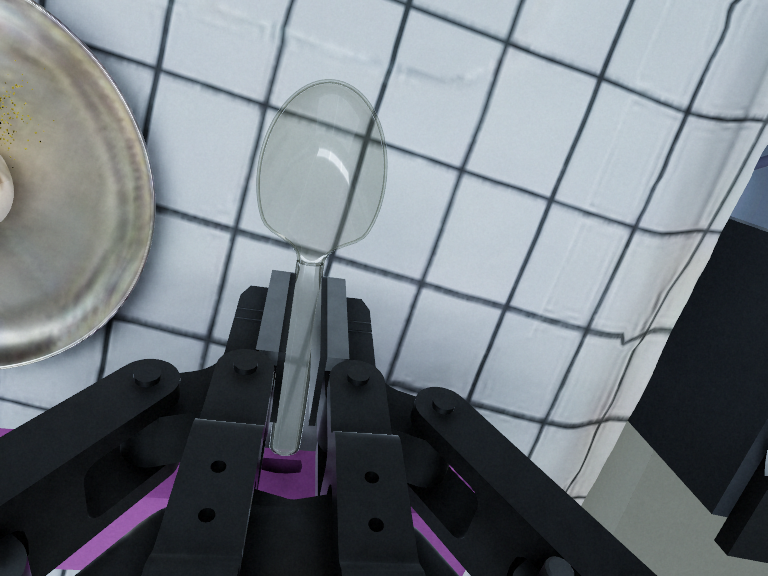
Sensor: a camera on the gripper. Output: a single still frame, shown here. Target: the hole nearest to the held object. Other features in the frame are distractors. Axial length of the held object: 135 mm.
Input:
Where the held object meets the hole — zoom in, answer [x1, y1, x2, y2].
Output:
[210, 380, 330, 500]
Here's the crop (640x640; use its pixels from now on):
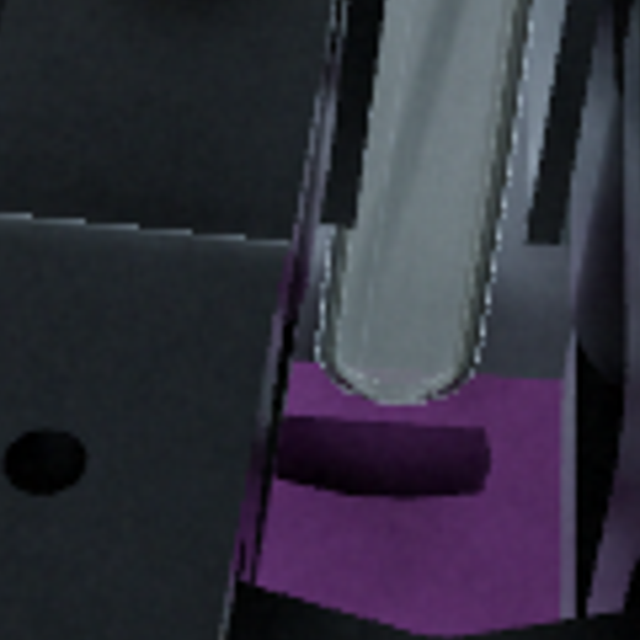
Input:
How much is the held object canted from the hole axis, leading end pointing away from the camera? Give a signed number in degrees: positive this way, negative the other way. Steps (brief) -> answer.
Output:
If it were straight, the held object would be seen about 37° from end-on
It's seen about 36° from end-on
Its rear end leans 37 - 36 = 1° closer to the camera, so its leading end points farther from the camera
Answer: 1
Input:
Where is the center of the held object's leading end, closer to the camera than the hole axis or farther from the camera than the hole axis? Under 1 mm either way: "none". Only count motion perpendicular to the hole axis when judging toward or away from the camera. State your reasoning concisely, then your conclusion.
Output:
Leading end at (392, 400), hole at (379, 459)
Gap along the axis ≈ 3.4 mm
Pushed straight in, it lands at (388, 431)
Its miss has a component of 27.9 px farther from the camera
Scale that way ≈ 12.71 px/mm
Offset = 27.9 / 12.71 = 2.2 mm
Answer: Farther
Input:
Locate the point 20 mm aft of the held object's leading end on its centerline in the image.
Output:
(417, 207)
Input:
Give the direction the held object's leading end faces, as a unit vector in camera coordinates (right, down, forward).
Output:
[-0.18, 0.78, 0.60]
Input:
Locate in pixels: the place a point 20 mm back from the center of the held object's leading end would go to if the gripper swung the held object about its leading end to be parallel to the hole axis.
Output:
(419, 204)
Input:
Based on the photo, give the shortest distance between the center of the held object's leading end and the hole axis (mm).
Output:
2.2
